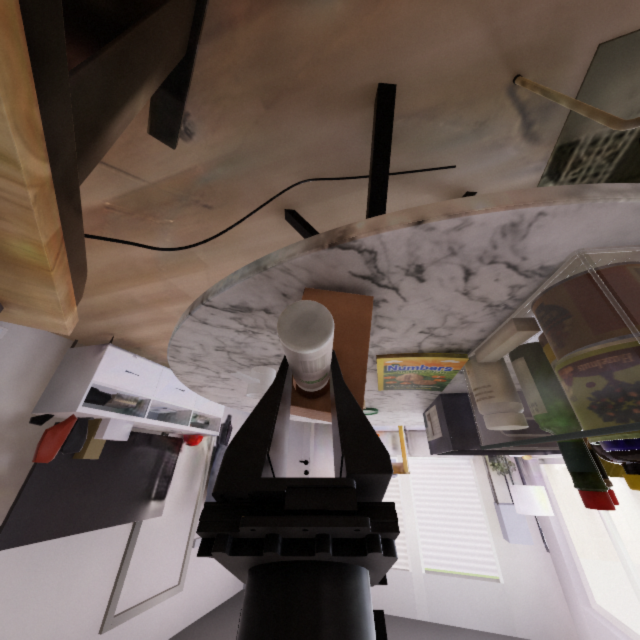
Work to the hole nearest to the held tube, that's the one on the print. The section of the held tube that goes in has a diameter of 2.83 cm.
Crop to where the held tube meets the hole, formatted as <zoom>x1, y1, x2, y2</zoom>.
<zoom>250, 290, 380, 420</zoom>
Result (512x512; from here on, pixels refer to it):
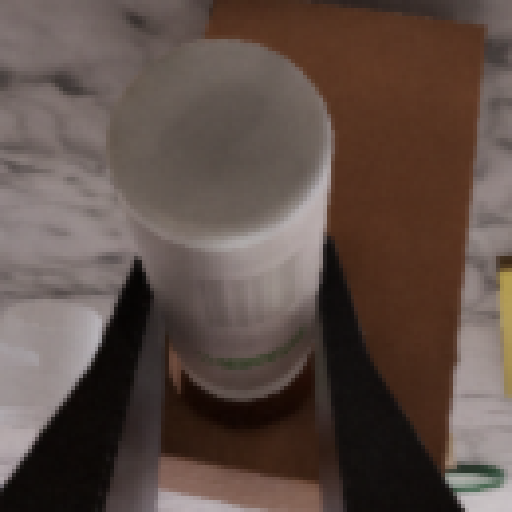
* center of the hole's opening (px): (246, 351)
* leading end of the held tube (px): (243, 327)
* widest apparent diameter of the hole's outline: 154 px
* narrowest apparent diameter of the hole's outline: 149 px
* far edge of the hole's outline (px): (233, 280)
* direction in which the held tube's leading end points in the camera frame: [0.01, 0.49, 0.87]
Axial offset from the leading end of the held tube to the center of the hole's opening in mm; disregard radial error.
Unclear at this size: roughly 0 to 20 mm. A closer look would settle it.
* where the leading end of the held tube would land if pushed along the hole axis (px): (245, 337)
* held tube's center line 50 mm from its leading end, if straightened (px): (224, 221)
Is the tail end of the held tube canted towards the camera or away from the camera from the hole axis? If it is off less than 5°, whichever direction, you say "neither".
neither
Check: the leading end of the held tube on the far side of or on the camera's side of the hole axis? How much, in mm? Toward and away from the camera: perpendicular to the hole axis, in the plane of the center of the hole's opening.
far side, 2.8 mm
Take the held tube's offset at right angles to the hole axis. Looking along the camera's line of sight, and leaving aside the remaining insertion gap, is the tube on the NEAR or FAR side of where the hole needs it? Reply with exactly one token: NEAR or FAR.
FAR
